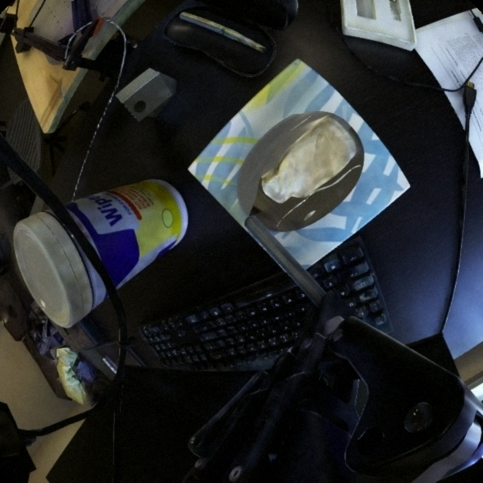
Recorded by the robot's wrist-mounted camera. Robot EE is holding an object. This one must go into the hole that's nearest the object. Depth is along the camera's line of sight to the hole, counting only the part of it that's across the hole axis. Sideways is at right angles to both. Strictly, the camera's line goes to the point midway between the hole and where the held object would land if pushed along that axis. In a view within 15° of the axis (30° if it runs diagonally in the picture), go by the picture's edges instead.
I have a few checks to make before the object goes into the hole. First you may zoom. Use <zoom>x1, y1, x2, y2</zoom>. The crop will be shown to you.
<zoom>80, 30, 310, 260</zoom>
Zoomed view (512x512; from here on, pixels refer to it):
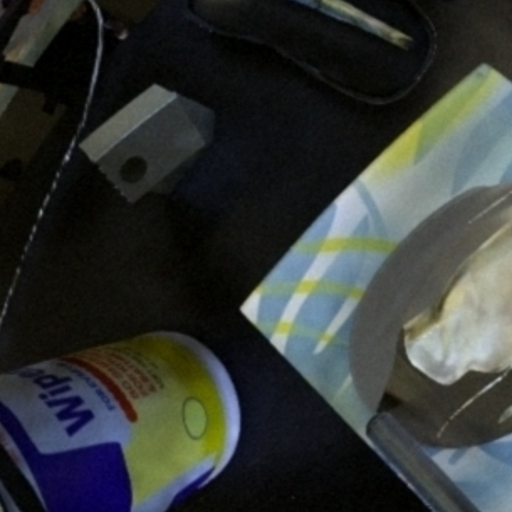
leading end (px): [373, 419]
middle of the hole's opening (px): [133, 170]
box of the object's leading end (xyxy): [362, 408, 384, 430]
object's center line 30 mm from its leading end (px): [443, 496]
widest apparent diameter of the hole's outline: 31 px
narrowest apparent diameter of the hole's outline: 24 px
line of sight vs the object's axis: 68.0 deg
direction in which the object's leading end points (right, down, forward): [-0.62, -0.71, 0.32]
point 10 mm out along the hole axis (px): [140, 176]
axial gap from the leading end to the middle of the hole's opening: 185 mm
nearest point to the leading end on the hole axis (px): [382, 416]
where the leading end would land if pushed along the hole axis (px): [126, 169]
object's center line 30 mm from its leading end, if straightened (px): [444, 495]
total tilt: 1.7 deg
